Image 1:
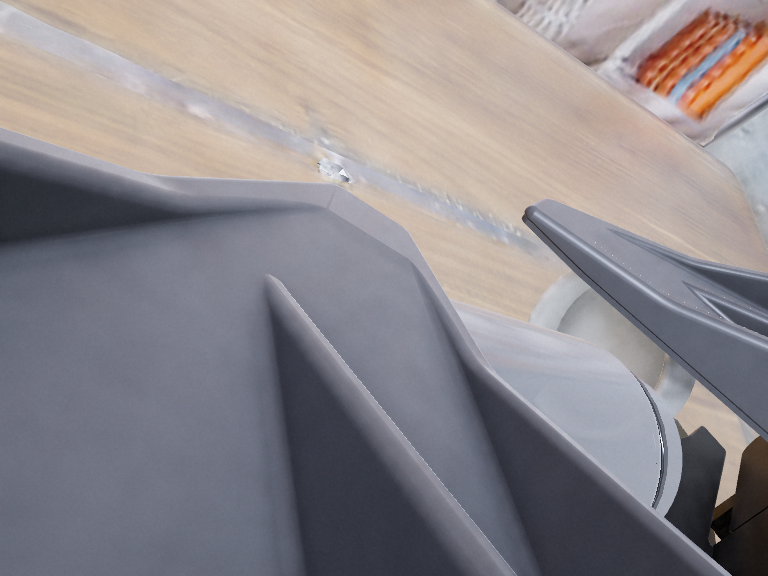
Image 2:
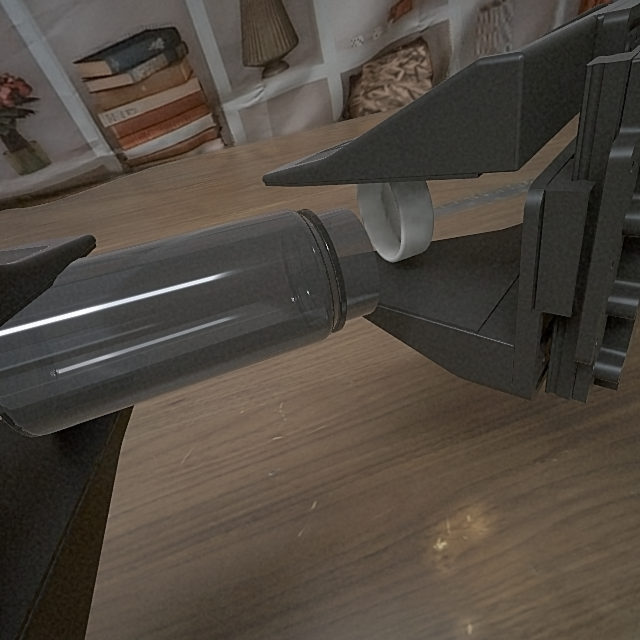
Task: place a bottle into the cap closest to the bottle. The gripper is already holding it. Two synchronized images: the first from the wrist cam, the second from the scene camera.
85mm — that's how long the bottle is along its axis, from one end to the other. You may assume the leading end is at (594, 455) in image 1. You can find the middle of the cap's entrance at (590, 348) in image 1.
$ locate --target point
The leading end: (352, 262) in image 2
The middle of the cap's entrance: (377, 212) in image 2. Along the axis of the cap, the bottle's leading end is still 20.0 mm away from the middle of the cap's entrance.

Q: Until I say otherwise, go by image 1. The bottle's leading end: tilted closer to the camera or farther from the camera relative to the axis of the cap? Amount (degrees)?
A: farther, 7°
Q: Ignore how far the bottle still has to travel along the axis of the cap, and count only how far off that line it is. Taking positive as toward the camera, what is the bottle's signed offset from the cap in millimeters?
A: +17 mm
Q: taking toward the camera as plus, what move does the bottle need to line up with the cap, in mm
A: -17 mm
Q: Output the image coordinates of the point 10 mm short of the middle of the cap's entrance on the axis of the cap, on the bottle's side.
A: (561, 342)
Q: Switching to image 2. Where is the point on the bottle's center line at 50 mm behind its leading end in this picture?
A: (171, 314)
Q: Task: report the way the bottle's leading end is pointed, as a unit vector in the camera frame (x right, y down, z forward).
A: [0.92, -0.30, 0.27]
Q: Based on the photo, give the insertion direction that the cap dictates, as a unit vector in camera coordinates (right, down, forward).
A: [0.93, -0.34, 0.16]
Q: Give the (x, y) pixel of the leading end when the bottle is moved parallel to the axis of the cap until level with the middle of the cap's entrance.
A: (416, 239)
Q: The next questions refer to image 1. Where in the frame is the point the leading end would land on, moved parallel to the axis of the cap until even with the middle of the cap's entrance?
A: (655, 460)
